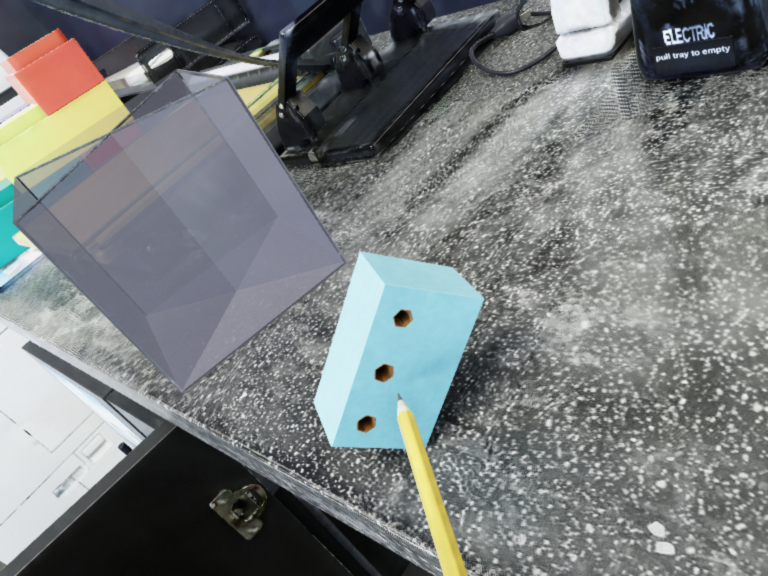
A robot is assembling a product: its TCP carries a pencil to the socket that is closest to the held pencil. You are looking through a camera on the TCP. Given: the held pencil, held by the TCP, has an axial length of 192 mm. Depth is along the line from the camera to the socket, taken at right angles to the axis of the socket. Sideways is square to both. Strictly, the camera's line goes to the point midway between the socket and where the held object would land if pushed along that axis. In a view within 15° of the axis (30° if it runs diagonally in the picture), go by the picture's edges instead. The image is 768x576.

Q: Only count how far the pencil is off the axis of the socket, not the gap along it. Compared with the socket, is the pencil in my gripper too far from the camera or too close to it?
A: It's too far from the camera.

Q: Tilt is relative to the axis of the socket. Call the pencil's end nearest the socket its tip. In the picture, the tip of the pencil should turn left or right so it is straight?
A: left
